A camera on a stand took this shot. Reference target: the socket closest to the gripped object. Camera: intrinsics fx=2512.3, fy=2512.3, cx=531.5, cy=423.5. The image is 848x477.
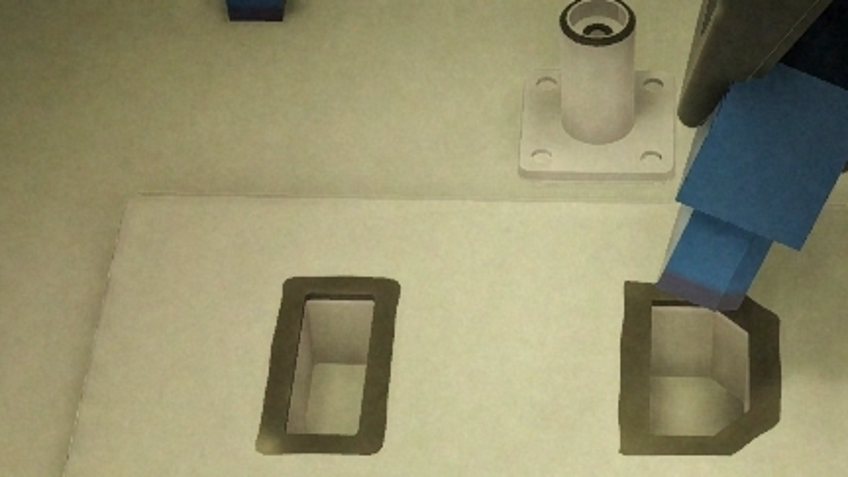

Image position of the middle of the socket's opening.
[699, 366]
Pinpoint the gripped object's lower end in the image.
[706, 263]
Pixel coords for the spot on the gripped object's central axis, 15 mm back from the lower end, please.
[768, 135]
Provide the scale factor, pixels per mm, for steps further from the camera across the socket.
7.3
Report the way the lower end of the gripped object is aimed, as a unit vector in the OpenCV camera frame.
[-0.35, 0.76, 0.55]
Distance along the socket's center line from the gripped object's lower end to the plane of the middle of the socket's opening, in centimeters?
1.5 cm
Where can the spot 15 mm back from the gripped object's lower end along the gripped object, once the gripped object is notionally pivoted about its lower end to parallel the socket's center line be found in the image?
[710, 147]
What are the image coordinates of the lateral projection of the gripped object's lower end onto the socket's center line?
[703, 262]
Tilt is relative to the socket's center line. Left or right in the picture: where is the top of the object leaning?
Right
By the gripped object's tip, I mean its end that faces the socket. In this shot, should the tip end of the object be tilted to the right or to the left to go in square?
It should be tilted to the right.
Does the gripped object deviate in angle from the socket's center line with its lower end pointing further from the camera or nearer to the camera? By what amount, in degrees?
14° nearer
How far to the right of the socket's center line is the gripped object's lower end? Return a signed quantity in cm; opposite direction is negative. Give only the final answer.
0.0
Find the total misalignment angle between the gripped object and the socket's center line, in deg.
25
